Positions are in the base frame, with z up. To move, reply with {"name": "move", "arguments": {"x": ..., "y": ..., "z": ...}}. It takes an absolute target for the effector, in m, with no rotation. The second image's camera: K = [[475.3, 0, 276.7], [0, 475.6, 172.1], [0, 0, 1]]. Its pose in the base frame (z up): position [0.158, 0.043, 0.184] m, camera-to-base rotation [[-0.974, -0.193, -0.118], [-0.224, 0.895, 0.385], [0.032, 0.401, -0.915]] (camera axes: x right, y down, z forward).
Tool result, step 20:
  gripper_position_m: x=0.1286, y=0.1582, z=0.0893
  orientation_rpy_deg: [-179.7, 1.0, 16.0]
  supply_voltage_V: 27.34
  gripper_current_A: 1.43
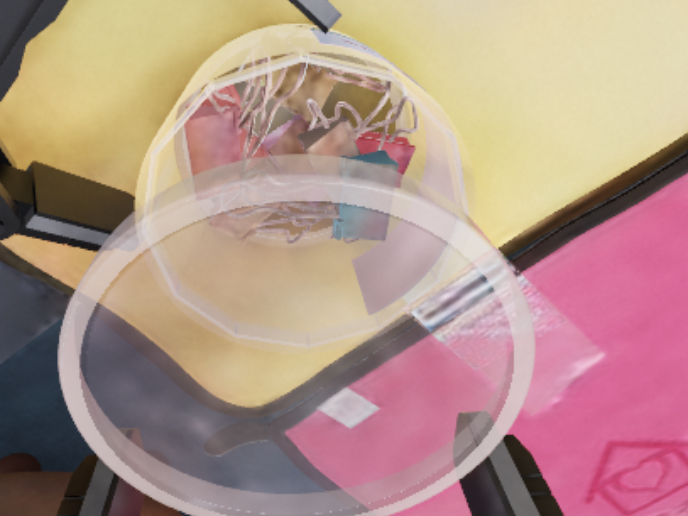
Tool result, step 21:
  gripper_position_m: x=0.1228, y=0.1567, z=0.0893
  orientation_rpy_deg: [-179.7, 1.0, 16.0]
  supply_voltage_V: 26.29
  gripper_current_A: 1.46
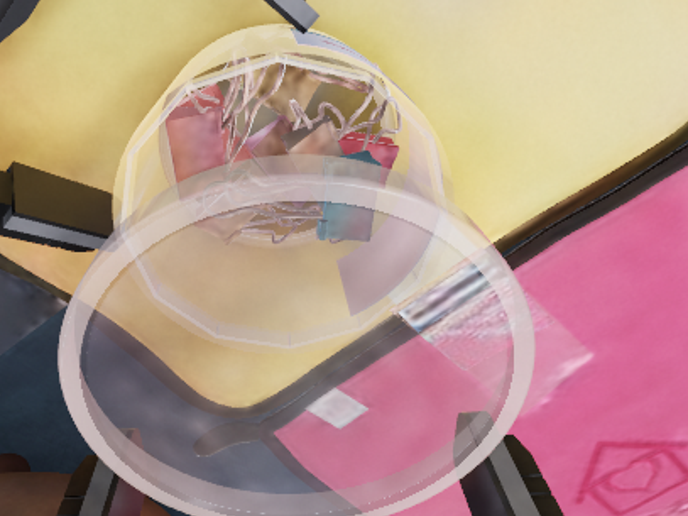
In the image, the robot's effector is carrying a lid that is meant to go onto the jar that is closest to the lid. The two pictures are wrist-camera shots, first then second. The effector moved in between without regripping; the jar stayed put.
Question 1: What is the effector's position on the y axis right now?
0.1567

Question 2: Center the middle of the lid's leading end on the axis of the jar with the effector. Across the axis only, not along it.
{"name": "move", "arguments": {"x": 0.1273, "y": 0.1414, "z": 0.0893}}

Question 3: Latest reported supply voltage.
26.29 V

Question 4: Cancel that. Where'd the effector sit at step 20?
x=0.1286, y=0.1582, z=0.0893
